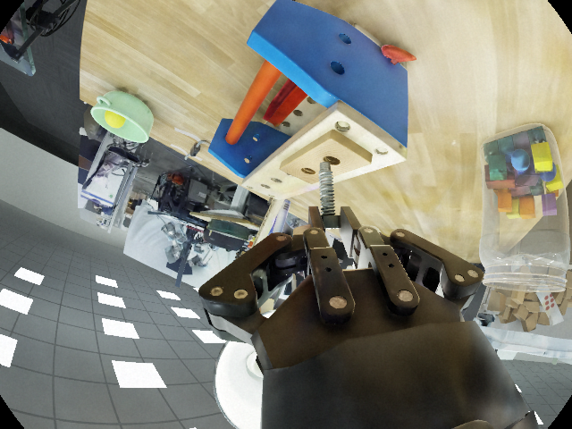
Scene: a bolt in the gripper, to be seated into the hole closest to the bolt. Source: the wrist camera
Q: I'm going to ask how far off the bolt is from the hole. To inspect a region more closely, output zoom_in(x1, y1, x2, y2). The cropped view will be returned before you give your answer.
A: zoom_in(260, 140, 360, 240)
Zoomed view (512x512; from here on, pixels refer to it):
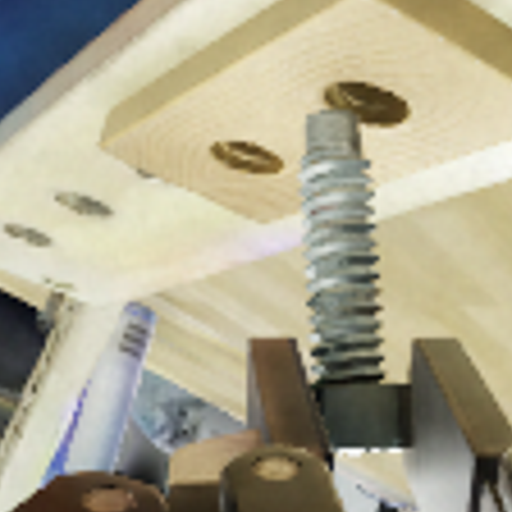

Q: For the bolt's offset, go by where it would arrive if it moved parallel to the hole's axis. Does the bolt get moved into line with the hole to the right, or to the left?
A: right

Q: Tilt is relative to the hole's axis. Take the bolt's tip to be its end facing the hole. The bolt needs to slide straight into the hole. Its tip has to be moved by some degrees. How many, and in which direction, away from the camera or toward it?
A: 7.7 degrees, away from the camera.

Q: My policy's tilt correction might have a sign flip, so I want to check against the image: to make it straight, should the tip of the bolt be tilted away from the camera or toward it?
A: The tip should be tilted away from the camera.
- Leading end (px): (330, 115)
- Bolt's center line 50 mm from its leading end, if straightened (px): (250, 429)
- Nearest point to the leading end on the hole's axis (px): (362, 126)
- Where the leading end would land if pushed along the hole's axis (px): (335, 94)
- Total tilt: 19.1°
